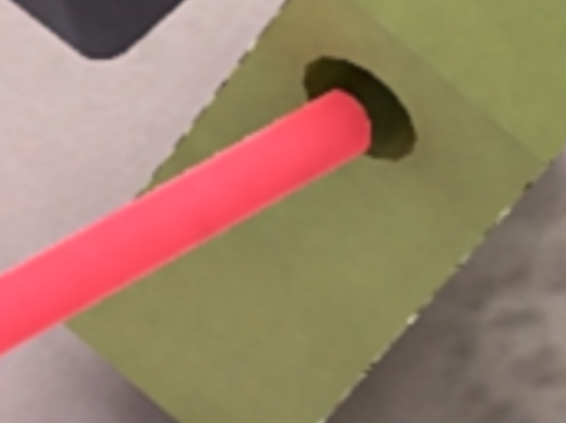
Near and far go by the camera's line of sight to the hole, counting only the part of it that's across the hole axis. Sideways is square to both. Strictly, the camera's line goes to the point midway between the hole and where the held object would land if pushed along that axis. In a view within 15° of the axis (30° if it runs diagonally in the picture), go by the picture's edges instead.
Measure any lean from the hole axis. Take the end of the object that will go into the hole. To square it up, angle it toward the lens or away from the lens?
Toward the lens
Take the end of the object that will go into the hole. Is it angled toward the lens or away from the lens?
Away from the lens
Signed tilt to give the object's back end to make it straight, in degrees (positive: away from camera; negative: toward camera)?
+4°
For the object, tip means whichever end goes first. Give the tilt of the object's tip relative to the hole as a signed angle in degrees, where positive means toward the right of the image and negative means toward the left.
+16°
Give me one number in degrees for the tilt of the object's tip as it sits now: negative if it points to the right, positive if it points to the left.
-16°
